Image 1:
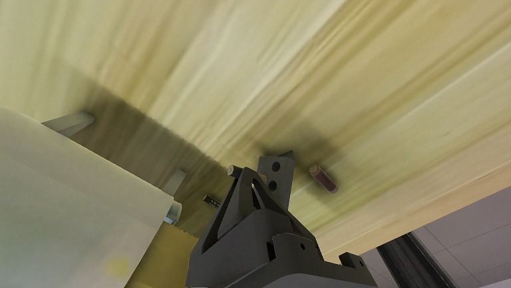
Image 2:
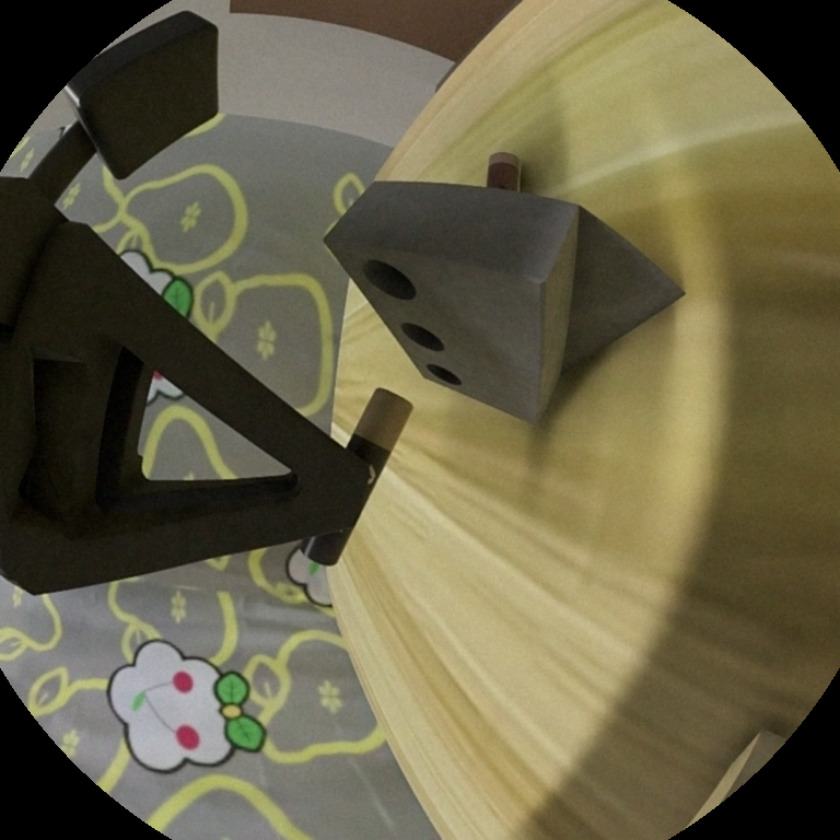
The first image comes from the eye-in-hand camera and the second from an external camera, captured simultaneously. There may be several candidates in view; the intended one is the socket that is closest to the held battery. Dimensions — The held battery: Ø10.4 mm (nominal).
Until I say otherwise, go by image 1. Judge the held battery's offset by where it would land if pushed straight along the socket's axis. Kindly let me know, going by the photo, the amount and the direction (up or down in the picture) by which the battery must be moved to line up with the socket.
Down, 3.2 mm
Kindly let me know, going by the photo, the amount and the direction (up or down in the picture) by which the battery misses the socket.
Up, 3.2 mm
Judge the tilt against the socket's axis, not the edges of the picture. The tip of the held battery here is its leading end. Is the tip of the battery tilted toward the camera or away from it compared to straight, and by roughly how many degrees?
Toward the camera, 2°
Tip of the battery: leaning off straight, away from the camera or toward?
Toward
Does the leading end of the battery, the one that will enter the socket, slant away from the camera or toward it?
toward
